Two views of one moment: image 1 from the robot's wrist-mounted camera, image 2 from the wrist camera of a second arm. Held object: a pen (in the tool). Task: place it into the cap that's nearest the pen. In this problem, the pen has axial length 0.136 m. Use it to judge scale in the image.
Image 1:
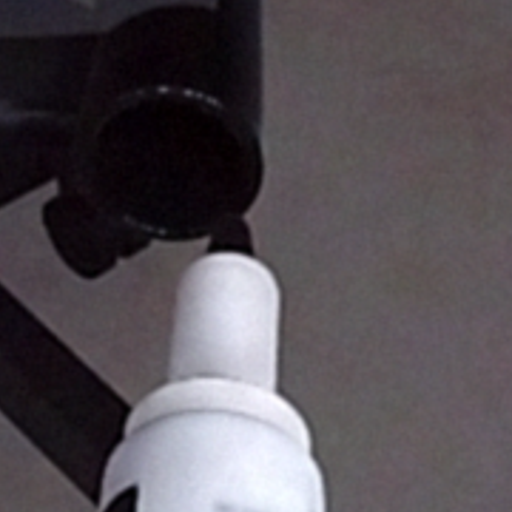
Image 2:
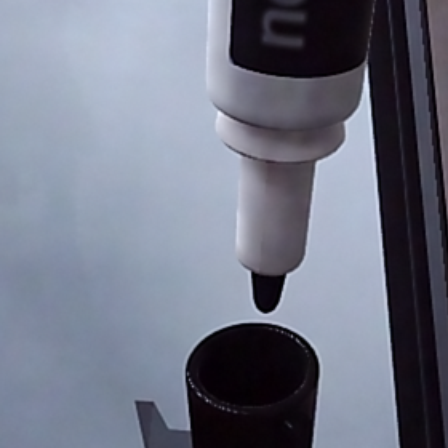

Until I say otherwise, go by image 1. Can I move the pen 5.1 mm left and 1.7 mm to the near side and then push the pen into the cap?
No. Tilt the pen's rear end 3° to the near side, pivoting on its leading end. Then make that move, and slide it straight in.
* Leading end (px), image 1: [233, 218]
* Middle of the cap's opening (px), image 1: [168, 168]
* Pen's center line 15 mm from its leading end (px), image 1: [222, 360]
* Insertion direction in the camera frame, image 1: [-0.01, -0.78, 0.63]
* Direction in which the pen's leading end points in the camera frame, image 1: [0.00, -0.81, 0.58]
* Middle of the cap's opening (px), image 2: [253, 364]
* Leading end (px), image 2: [265, 311]
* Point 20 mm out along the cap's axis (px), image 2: [254, 208]
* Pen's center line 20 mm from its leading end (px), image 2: [278, 154]
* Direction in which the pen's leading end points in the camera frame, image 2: [-0.11, 0.86, 0.50]
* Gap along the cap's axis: 3.0 mm
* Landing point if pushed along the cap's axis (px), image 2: [265, 332]
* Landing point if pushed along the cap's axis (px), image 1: [234, 193]

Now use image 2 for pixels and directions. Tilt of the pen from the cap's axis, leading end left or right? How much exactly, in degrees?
3° left

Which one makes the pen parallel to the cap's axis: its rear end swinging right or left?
Left
